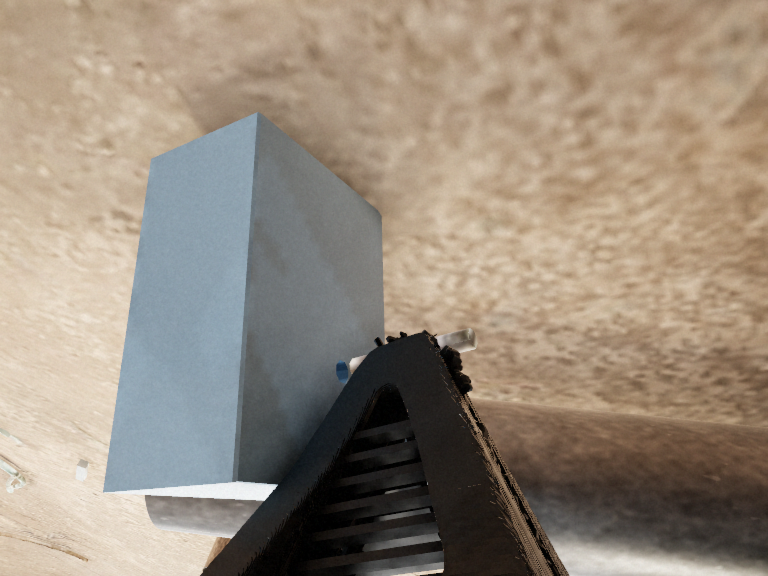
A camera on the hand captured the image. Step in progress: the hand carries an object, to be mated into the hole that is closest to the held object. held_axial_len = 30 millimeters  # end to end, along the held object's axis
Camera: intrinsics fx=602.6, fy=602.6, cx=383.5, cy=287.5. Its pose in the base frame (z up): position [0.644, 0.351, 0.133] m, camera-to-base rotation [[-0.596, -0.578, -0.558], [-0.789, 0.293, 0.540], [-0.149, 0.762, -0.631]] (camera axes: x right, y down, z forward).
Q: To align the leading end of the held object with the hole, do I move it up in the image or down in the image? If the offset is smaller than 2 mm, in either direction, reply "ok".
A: ok

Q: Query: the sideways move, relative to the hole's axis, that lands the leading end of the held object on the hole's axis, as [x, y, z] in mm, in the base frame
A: [-0.2, 0.0, 0.2]

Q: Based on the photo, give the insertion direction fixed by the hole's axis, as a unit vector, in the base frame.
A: [0.14, 0.99, 0.00]

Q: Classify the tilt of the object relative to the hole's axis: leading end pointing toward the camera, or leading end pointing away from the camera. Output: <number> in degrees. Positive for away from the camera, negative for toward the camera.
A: -2

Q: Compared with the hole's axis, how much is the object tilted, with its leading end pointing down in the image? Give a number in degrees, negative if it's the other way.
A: 4

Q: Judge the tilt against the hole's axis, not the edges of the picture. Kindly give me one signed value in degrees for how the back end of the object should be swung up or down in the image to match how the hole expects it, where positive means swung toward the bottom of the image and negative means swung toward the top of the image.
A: +4°

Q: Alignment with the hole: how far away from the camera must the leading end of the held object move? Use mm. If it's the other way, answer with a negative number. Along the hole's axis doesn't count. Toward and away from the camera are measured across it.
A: 0
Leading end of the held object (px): [353, 368]
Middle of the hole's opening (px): [342, 371]
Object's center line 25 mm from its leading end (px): [453, 343]
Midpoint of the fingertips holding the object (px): [407, 347]
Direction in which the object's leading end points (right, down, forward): [-0.87, 0.27, 0.41]
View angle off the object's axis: 61 degrees
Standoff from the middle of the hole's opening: 3 mm
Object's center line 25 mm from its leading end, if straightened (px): [453, 351]
